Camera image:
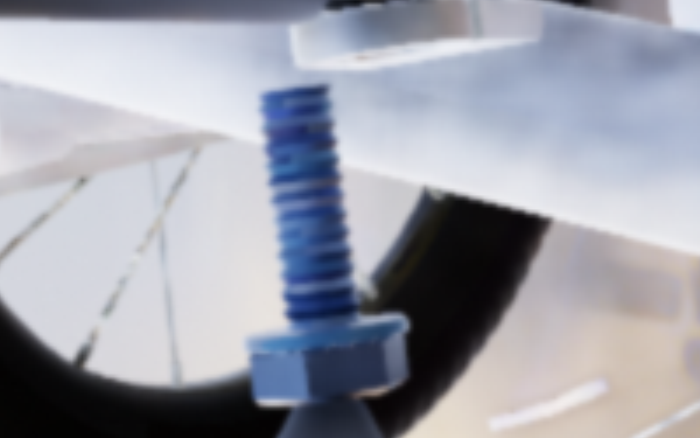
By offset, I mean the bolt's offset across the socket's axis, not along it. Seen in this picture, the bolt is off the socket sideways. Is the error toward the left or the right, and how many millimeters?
Toward the left, 6.7 mm
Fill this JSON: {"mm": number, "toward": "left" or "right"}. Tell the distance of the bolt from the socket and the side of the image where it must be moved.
{"mm": 6.7, "toward": "right"}
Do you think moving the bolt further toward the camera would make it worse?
No
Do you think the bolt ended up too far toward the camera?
No
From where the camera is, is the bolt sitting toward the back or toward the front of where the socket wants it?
back
